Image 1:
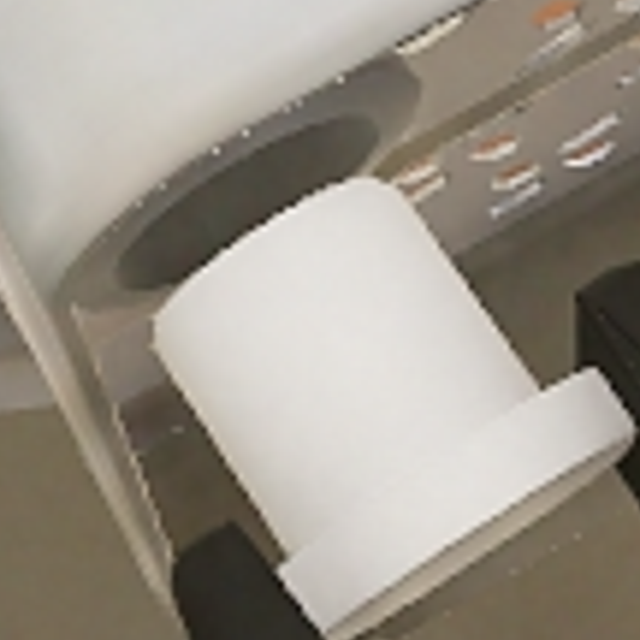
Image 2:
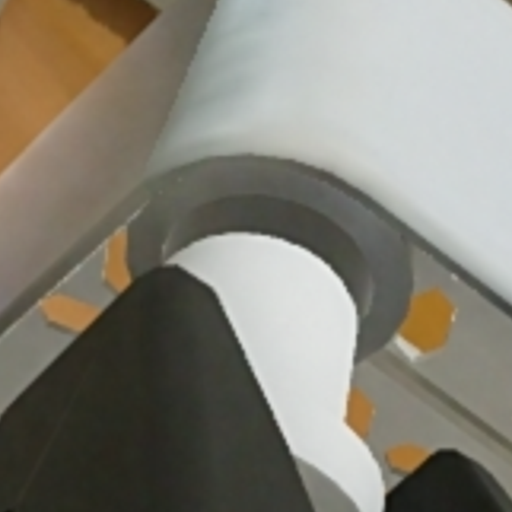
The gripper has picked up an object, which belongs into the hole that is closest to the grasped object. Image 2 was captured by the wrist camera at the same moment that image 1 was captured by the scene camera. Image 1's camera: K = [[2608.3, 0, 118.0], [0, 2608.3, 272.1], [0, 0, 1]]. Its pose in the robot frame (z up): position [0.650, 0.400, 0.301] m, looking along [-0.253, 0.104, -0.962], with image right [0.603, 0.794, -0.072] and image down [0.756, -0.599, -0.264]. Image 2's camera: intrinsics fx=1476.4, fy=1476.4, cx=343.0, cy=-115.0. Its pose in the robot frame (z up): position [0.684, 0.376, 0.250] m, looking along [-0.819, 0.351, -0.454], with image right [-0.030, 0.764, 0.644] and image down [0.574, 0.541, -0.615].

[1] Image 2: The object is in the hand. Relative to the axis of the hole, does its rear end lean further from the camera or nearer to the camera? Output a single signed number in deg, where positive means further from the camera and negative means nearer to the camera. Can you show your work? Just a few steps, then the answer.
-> Leading end at (256, 299)
10 mm back along its center line: (225, 437)
If it were straight, that would be at (223, 429)
The difference has a component of 8.6 px further from the camera
At about 11.74 px/mm, that's 8.6 / 11.74 = 0.7 mm
Its rear end leans asin(0.7 / 10) = 4° that way, so its leading end points nearer to the camera
=> 4
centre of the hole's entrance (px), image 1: (247, 203)
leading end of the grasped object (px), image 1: (265, 253)
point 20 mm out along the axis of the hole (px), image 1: (479, 586)
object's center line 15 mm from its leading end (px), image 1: (455, 535)
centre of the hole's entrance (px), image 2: (266, 277)
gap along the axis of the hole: 2.6 mm
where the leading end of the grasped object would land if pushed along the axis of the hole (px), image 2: (263, 270)
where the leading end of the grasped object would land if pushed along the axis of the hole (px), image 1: (237, 206)
